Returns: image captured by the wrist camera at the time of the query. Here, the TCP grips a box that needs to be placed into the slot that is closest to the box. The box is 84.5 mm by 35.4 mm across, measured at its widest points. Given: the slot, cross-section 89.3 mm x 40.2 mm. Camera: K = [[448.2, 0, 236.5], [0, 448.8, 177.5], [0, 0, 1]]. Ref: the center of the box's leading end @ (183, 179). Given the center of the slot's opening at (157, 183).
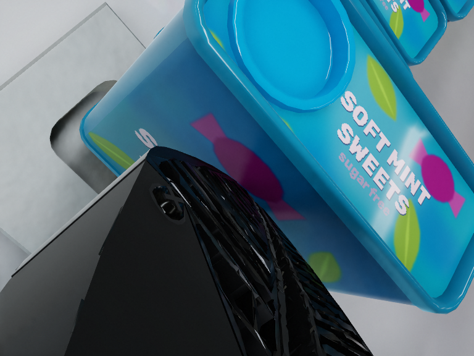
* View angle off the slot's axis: 19°
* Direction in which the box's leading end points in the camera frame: [-0.49, 0.11, 0.87]
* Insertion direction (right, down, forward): [-0.49, 0.04, 0.87]
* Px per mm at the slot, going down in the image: 2.4
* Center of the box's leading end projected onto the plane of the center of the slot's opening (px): (167, 180)
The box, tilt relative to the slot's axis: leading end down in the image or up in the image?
Down
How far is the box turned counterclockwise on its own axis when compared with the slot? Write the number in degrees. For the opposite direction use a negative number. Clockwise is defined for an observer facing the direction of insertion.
-1
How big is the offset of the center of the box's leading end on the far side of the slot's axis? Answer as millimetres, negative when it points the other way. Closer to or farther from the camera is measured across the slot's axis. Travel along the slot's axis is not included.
5
